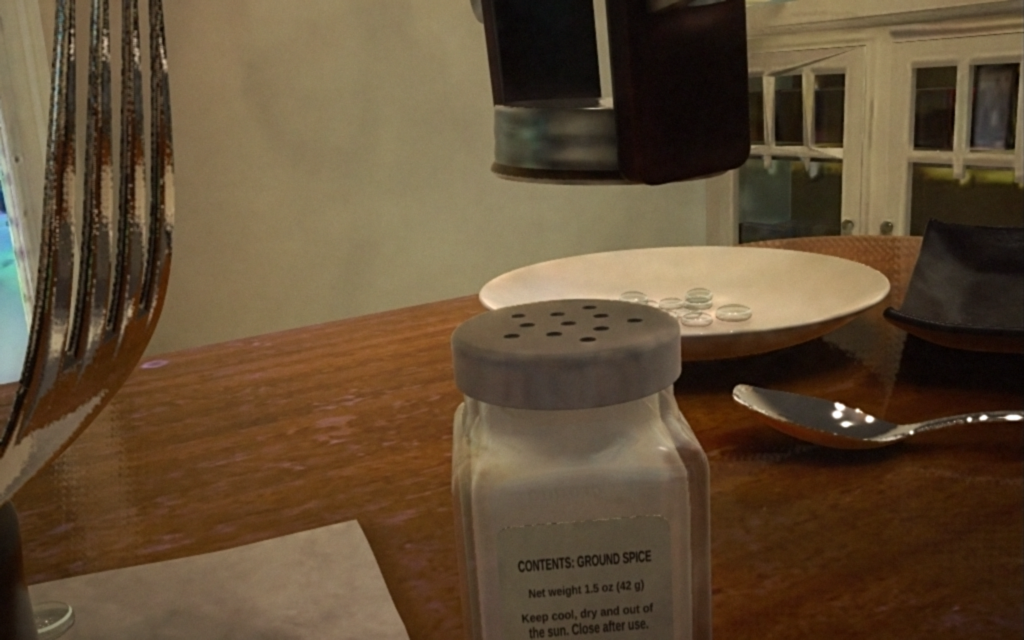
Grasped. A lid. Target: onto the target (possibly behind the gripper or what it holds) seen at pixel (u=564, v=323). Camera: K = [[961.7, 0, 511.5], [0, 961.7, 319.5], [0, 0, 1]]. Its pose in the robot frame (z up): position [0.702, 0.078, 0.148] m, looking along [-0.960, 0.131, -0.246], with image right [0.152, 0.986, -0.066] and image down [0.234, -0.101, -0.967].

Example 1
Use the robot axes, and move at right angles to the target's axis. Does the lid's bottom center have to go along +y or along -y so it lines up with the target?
-y
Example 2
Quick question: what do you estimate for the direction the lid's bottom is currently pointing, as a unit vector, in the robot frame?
[-0.02, -0.04, -1.00]
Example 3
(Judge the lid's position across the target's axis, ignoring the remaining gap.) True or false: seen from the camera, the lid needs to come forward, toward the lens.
True
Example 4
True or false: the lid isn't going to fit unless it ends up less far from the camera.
True
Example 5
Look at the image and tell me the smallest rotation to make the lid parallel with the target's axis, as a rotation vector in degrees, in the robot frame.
[2, -1, 0]
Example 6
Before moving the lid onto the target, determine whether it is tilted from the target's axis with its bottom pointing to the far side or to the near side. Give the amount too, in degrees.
0°
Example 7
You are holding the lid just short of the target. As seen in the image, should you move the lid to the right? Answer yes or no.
No
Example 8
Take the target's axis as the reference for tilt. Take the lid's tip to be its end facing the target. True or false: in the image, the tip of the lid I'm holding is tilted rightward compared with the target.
False
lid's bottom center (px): (608, 171)
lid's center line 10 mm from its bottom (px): (608, 116)
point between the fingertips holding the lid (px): (611, 170)
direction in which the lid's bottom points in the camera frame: [0.02, 0.97, 0.26]
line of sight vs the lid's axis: 84°
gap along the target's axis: 24.7 mm
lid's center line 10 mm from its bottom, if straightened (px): (606, 116)
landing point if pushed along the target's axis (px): (614, 300)
